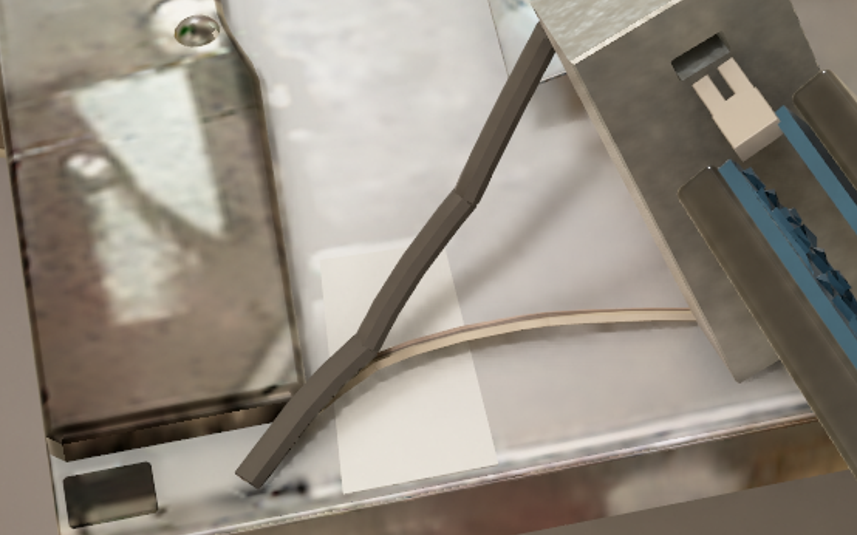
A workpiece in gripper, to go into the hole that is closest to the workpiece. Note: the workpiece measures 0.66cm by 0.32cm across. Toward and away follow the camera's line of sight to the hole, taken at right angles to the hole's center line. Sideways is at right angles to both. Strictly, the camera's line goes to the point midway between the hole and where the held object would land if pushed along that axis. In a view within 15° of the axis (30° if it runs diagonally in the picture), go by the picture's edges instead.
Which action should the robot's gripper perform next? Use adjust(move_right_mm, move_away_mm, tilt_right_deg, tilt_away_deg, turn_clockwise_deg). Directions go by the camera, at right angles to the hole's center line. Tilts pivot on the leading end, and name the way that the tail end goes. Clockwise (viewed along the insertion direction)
adjust(0.0, -2.6, 0, 1, 6)
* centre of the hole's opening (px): (701, 56)
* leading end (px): (716, 77)
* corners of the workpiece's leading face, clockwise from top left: (690, 84), (731, 55), (741, 70), (700, 98)
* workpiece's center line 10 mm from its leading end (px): (750, 125)
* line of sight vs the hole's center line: 47°
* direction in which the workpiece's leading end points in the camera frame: [-0.38, -0.64, 0.67]
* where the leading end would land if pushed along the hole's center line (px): (709, 67)
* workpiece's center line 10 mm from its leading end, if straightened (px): (751, 125)
